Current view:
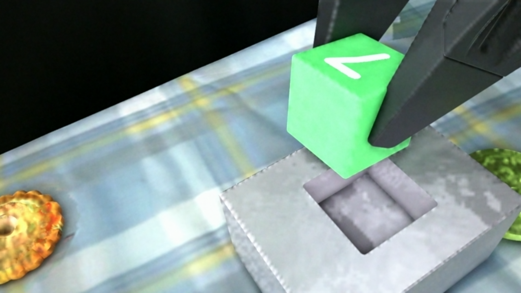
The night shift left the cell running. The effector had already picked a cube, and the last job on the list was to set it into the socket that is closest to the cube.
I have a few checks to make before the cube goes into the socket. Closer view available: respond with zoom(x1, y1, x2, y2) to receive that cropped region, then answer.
zoom(180, 0, 460, 280)
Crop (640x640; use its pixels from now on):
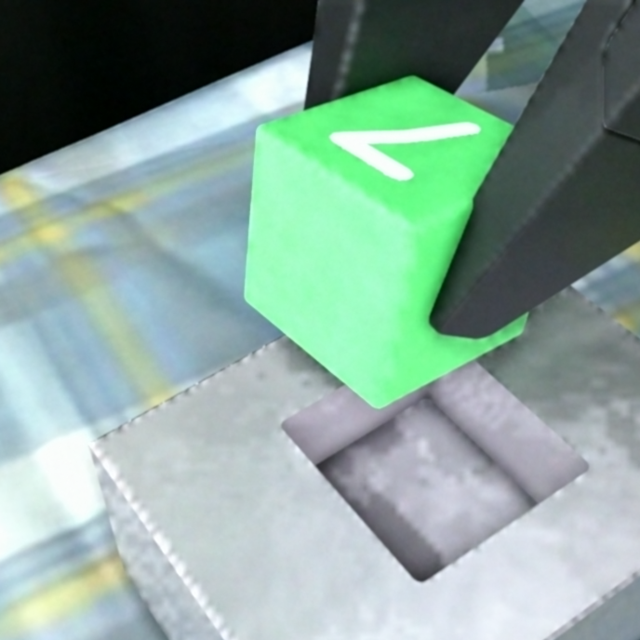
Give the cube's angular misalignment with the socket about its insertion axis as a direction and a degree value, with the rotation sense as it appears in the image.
anticlockwise 3 deg
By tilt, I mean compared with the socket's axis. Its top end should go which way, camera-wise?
Toward the camera.
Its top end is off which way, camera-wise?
Away from the camera.
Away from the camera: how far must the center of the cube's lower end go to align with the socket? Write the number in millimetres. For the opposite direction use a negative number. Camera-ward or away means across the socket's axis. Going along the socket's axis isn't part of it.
-16
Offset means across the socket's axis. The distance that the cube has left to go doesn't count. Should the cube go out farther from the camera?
No
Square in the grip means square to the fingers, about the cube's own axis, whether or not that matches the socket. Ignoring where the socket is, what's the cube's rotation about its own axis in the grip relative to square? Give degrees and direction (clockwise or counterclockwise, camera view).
11° counterclockwise
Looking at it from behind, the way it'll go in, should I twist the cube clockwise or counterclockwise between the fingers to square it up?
clockwise
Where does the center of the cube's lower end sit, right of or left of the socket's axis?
left
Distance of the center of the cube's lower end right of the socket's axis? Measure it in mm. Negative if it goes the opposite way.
-10
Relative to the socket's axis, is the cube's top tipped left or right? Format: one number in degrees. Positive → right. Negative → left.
3
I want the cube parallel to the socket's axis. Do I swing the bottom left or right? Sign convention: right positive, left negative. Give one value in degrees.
3
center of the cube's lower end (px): (380, 317)
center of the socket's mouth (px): (430, 444)
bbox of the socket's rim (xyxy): [277, 329, 593, 585]
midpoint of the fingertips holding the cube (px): (391, 270)
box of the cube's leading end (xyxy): [241, 240, 524, 414]
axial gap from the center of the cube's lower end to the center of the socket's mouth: 8 mm
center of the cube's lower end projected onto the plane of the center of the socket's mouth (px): (376, 351)
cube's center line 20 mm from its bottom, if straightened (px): (390, 220)
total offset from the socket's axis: 19 mm
